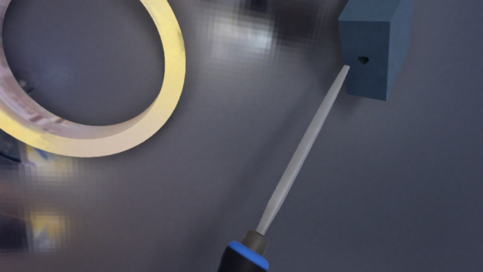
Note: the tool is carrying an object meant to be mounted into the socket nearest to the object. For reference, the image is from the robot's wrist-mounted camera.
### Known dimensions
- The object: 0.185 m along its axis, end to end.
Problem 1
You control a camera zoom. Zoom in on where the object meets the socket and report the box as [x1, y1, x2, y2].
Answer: [300, 30, 400, 130]
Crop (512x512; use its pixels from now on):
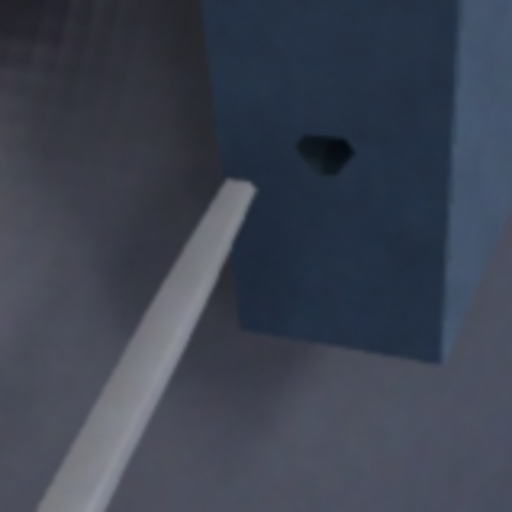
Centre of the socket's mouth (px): (325, 156)
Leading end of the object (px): (237, 189)
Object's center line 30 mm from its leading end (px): (116, 422)
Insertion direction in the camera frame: [0.50, -0.80, 0.32]
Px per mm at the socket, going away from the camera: 7.6
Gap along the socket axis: 4.9 mm
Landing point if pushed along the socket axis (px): (256, 154)
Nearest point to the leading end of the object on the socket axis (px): (306, 192)
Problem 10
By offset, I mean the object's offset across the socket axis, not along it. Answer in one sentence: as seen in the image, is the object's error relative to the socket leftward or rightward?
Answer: Its error is leftward.
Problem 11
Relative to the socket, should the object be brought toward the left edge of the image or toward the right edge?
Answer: It should be brought toward the right edge.
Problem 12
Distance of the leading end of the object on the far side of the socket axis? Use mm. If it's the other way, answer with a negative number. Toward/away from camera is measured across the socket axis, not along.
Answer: +3.1
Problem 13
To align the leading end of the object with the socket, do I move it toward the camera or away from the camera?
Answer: Toward
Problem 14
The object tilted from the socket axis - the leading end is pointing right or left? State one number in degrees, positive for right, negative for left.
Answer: 0
